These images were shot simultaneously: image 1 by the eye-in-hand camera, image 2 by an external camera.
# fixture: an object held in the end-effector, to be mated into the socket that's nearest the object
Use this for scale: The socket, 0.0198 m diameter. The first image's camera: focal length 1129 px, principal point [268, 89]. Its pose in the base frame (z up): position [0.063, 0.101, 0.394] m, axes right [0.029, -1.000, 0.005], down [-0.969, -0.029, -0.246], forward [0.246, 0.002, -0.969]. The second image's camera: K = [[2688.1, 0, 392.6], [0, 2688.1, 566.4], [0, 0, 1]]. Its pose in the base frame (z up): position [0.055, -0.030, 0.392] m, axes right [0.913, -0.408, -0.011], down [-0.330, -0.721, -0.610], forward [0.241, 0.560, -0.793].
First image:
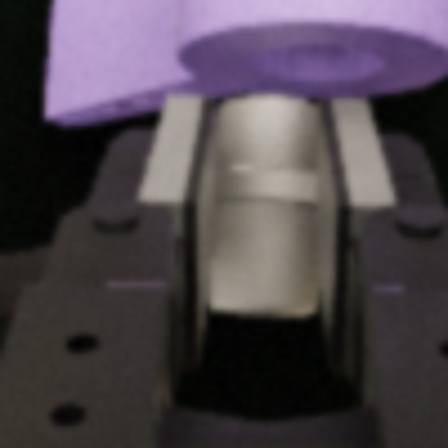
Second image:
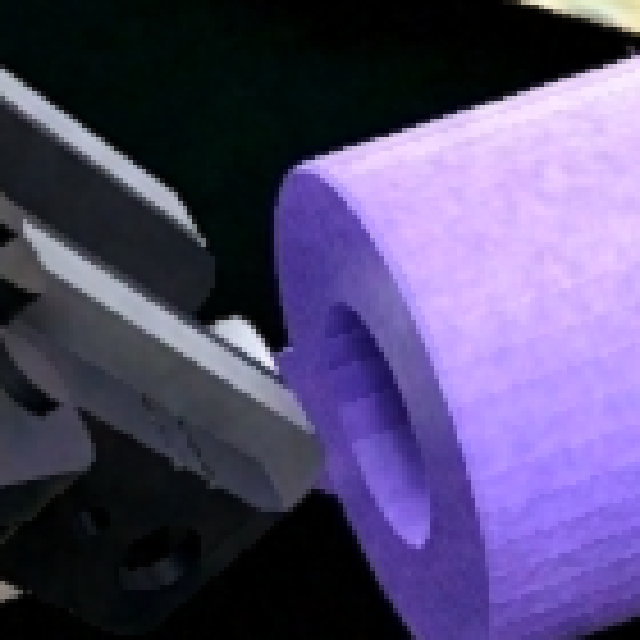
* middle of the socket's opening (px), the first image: [316, 64]
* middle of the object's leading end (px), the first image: [269, 106]
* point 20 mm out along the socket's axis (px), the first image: [313, 199]
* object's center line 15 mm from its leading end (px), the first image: [266, 207]
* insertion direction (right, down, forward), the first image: [0.03, -0.97, 0.25]
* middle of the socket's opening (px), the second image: [376, 425]
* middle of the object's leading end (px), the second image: [270, 406]
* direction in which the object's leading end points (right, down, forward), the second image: [0.91, -0.32, 0.25]
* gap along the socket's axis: 6.2 mm
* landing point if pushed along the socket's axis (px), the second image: [343, 382]
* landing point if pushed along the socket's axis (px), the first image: [270, 66]
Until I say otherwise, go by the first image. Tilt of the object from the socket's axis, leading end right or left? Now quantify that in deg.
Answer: 0°
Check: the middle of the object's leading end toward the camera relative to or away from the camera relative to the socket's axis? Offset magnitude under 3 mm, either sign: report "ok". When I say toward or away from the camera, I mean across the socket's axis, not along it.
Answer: ok
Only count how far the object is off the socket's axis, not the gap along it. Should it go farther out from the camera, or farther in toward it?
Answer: Farther in toward the camera, 1.7 mm.
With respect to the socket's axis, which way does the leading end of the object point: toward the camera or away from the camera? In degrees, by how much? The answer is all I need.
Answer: 1° away
